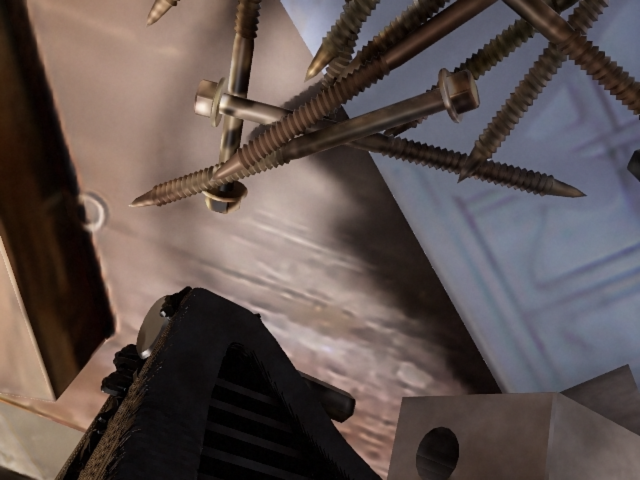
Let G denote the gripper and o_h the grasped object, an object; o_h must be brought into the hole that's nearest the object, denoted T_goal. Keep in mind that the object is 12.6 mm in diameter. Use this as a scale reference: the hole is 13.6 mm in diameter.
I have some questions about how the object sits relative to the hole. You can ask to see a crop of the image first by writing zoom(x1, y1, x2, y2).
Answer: zoom(290, 230, 540, 480)
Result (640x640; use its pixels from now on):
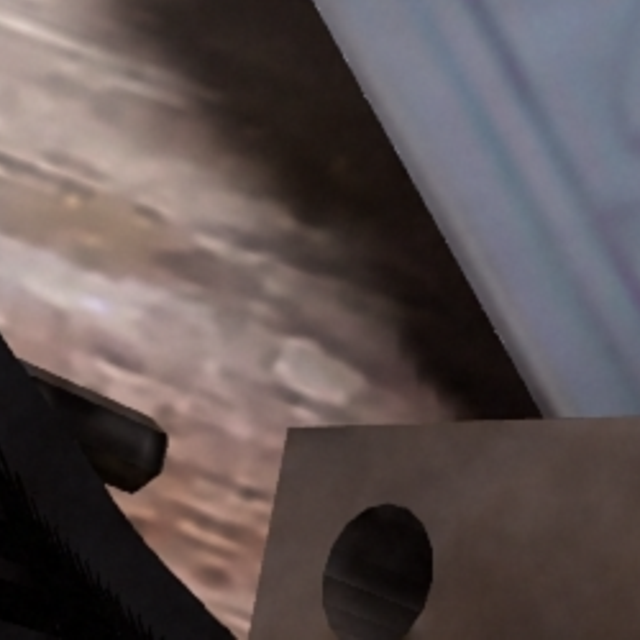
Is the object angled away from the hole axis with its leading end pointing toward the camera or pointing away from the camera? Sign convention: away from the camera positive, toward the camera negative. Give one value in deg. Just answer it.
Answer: -2
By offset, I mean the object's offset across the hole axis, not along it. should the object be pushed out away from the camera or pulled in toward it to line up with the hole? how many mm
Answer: pushed out away from the camera, 1.7 mm
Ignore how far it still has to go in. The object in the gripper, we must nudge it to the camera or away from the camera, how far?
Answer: Away from the camera, 1.7 mm.
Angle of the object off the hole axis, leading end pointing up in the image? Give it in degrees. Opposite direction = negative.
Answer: -1
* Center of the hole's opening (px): [376, 576]
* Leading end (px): [148, 458]
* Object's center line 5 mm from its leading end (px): [102, 438]
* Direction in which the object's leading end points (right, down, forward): [0.77, 0.43, 0.46]
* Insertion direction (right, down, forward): [0.76, 0.43, 0.49]
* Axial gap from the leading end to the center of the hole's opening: 30.2 mm
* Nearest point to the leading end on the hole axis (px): [129, 475]
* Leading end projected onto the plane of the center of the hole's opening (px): [395, 561]
